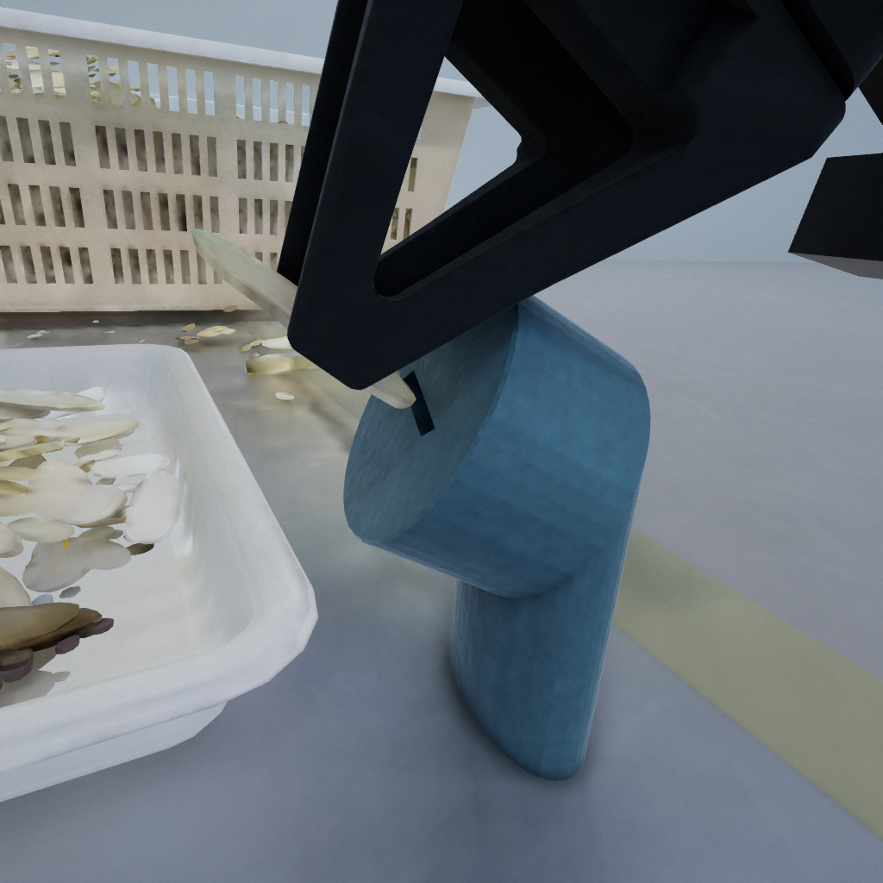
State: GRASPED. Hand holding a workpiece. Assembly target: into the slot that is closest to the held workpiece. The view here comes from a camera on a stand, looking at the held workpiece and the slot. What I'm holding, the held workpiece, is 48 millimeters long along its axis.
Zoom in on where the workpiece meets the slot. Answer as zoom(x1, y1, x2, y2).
zoom(140, 150, 580, 590)
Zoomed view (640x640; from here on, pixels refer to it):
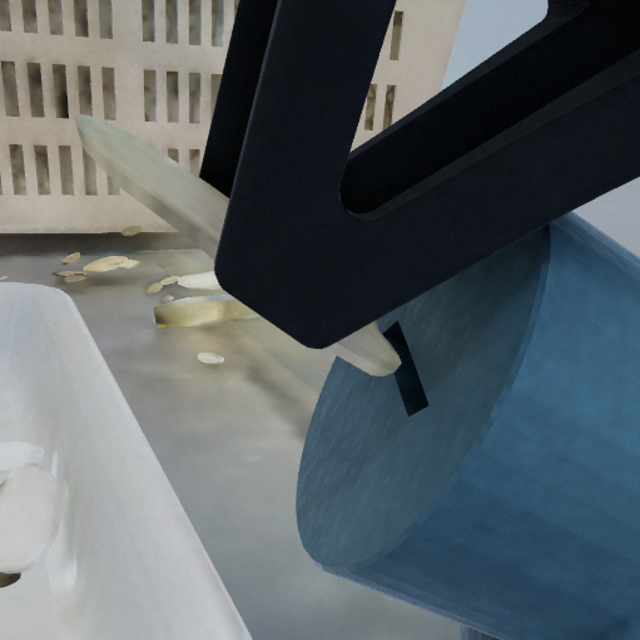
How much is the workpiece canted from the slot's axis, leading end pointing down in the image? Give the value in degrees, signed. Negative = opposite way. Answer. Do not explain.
8
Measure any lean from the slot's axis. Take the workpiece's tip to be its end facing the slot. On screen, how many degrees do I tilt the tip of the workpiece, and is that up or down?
8°, up
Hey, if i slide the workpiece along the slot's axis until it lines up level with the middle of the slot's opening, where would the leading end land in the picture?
[403, 366]
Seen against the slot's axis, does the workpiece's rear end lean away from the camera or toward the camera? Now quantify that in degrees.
5° toward
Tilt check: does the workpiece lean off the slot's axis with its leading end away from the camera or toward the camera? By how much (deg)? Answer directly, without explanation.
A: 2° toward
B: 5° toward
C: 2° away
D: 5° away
D
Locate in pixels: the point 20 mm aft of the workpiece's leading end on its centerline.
[278, 274]
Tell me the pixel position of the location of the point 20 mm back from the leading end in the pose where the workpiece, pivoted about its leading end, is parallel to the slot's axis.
[263, 292]
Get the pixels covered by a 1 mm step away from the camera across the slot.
2.7
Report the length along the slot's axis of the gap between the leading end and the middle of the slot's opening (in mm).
1
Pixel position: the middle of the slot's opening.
[403, 366]
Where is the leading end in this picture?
[395, 362]
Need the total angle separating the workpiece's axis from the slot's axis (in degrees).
10
